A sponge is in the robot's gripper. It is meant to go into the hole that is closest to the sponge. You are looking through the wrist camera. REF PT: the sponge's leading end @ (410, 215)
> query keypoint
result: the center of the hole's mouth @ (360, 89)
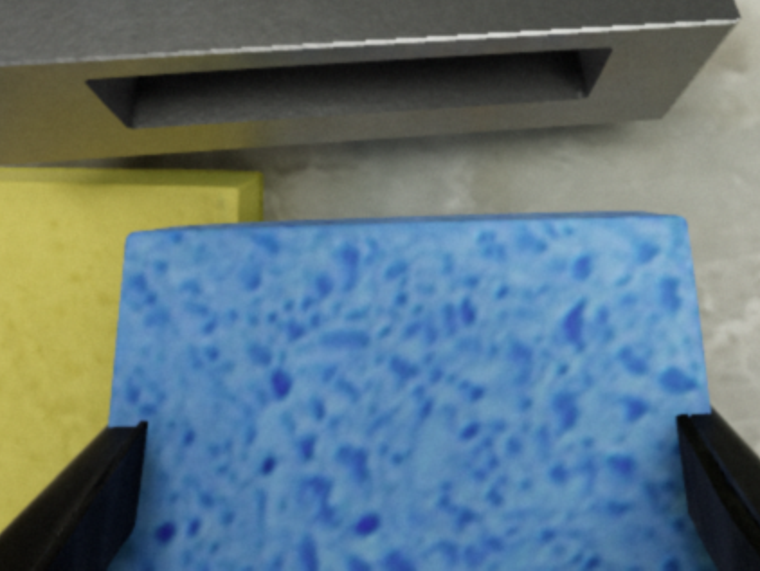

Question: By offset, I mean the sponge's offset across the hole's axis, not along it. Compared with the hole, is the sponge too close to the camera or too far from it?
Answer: Too far
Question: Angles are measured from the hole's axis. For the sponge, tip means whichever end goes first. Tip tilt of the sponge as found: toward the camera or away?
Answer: As found, the tip is tilted 16° toward the camera.
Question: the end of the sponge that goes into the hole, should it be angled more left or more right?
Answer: left
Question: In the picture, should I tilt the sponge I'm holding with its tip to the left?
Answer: Yes
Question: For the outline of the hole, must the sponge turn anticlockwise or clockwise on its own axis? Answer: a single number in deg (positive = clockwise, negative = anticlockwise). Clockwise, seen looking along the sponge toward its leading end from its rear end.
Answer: 1
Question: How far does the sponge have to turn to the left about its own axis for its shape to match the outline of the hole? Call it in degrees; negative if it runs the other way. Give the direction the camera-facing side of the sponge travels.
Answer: -1
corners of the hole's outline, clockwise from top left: (81, 78), (614, 46), (588, 98), (127, 129)
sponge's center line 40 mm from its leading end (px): (416, 530)
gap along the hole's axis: 20 mm
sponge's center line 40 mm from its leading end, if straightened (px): (434, 556)
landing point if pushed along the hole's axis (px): (402, 91)
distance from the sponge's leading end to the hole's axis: 7 mm
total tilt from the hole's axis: 16°
